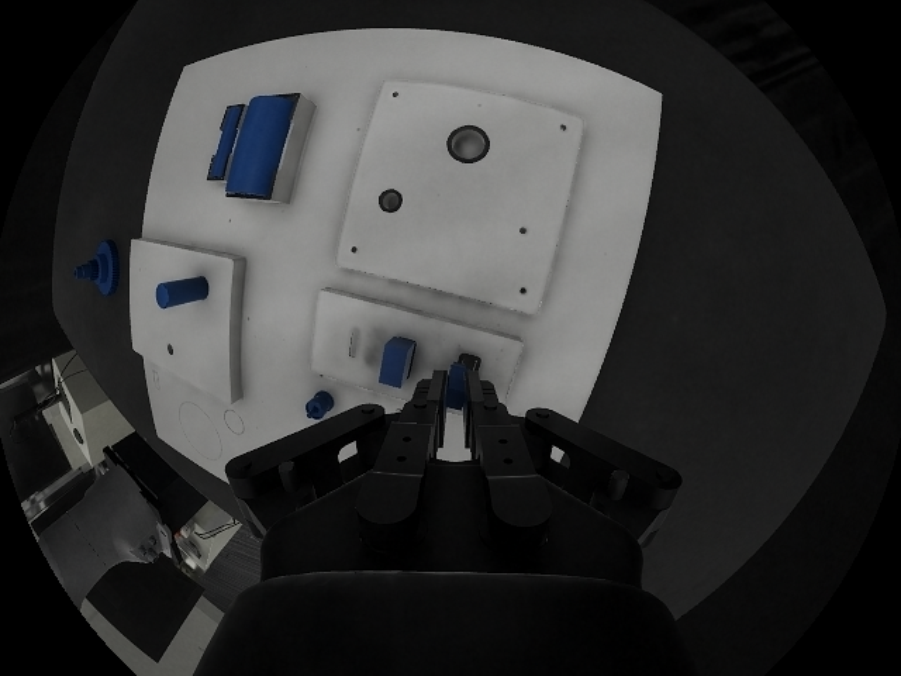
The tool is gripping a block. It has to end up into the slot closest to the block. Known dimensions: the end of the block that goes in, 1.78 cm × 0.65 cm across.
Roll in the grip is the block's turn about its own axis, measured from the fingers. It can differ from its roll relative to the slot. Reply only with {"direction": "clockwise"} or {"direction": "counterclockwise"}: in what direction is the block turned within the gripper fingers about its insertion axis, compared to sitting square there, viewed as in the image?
{"direction": "clockwise"}
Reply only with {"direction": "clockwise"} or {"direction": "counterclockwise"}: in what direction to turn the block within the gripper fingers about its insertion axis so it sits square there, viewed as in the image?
{"direction": "counterclockwise"}
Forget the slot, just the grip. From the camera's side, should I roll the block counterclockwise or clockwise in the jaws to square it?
counterclockwise
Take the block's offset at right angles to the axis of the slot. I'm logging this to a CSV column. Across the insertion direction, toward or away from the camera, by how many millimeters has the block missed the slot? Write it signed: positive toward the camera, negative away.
-1.8
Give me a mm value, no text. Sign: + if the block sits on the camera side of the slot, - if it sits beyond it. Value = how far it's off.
-1.8
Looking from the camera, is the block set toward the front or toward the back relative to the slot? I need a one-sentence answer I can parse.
It is set toward the back.
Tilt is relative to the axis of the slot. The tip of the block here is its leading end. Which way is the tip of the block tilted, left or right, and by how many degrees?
Left, 4 degrees
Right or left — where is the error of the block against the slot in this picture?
Left
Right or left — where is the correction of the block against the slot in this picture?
Right
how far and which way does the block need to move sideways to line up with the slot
5.1 mm right
